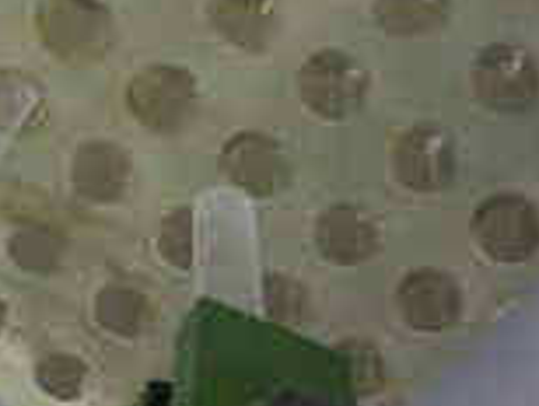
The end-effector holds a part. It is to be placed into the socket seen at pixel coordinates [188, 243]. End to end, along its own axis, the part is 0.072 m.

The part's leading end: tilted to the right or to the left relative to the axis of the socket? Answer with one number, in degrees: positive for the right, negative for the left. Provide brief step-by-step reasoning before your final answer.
Leading end at (222, 210)
20 mm back along its center line: (226, 273)
If it were straight, that would be at (212, 272)
The difference has a component of 14.8 px to the right
At about 6.01 px/mm, that's 14.8 / 6.01 = 2.5 mm
Its back end leans asin(2.5 / 20) = 7° that way, so its leading end points to the left
So: -7

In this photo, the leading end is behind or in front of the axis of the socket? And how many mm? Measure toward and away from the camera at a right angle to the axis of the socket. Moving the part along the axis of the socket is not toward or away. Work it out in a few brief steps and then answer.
Leading end at (222, 210), socket at (188, 243)
Gap along the axis ≈ 1.3 mm
Pushed straight in, it lands at (223, 206)
Its miss has a component of 42.8 px toward the viewer
Scale that way ≈ 4.6 px/mm
Offset = 42.8 / 4.6 = 9.3 mm
So: In front, 9.3 mm
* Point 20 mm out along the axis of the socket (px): (174, 307)
